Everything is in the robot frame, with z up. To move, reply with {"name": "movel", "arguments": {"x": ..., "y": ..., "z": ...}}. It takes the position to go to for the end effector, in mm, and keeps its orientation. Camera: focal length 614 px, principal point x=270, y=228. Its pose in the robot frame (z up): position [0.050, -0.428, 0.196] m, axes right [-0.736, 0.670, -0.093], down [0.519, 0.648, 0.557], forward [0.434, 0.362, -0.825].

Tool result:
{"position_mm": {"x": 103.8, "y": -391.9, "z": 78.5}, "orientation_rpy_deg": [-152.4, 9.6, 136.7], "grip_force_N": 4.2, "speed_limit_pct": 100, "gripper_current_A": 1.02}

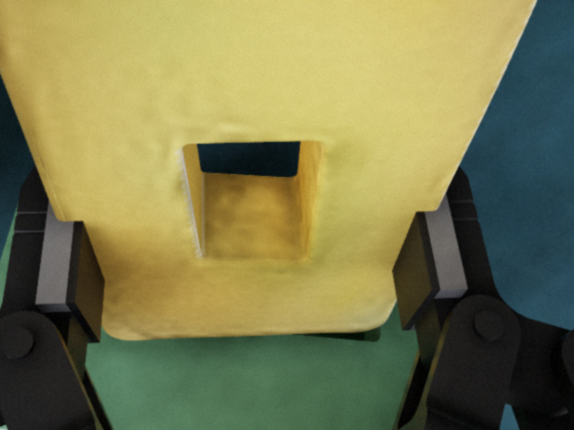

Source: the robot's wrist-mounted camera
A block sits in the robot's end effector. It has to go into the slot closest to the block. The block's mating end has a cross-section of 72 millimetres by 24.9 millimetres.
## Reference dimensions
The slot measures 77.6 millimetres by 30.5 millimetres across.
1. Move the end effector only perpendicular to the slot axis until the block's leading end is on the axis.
{"name": "movel", "arguments": {"x": 101.4, "y": -395.8, "z": 71.0}}
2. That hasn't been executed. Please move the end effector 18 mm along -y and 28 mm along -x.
{"name": "movel", "arguments": {"x": 75.8, "y": -409.9, "z": 78.5}}
